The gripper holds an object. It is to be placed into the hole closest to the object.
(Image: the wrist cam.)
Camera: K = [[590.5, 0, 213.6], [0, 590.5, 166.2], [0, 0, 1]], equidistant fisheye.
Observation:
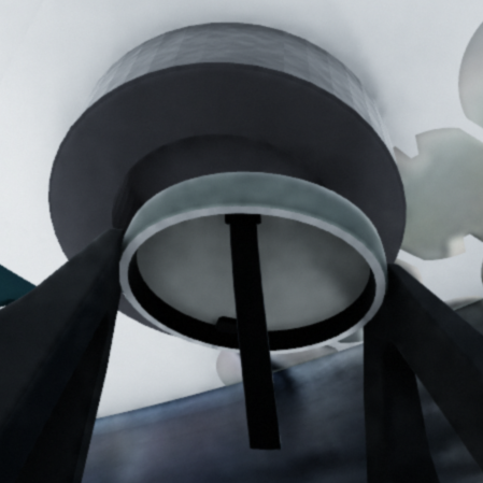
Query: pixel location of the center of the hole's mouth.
(223, 232)
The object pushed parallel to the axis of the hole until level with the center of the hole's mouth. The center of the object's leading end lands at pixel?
(257, 197)
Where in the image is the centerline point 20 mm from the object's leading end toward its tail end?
(246, 349)
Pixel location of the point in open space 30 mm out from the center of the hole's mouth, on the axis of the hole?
(209, 338)
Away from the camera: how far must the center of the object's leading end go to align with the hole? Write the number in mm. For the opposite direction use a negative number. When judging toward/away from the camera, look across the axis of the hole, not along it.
10
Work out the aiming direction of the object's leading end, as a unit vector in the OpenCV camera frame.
[0.11, -0.71, 0.70]
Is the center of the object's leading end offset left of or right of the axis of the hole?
right
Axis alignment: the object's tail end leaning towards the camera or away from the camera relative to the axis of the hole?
away
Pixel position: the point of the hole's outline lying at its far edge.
(217, 308)
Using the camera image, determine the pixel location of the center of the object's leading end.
(254, 253)
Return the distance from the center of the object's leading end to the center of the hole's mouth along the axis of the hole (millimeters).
17
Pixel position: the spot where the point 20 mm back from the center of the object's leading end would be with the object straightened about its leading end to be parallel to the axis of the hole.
(248, 336)
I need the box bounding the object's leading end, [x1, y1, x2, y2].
[132, 165, 378, 316]
